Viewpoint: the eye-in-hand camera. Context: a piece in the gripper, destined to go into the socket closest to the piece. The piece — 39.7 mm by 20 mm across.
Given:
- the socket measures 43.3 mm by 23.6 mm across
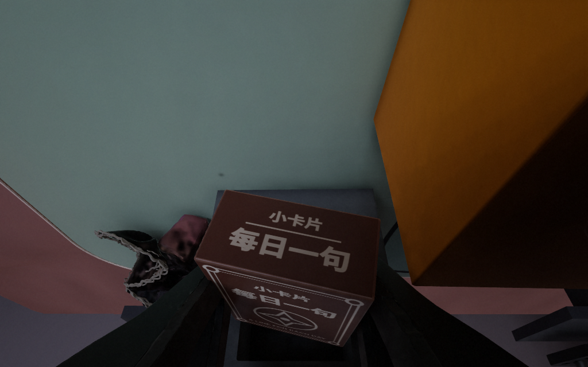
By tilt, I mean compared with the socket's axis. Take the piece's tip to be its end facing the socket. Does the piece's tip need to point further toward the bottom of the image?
Yes
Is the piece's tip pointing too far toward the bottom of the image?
No
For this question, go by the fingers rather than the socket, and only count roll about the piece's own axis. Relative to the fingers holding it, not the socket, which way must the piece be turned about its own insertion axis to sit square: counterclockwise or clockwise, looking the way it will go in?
Counterclockwise
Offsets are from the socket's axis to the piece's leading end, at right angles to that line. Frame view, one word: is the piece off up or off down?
up
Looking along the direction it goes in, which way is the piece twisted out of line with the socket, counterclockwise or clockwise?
It's twisted 13.2° clockwise out of line.
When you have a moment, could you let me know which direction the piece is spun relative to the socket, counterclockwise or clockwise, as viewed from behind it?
Clockwise
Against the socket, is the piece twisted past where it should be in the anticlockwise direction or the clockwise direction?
clockwise
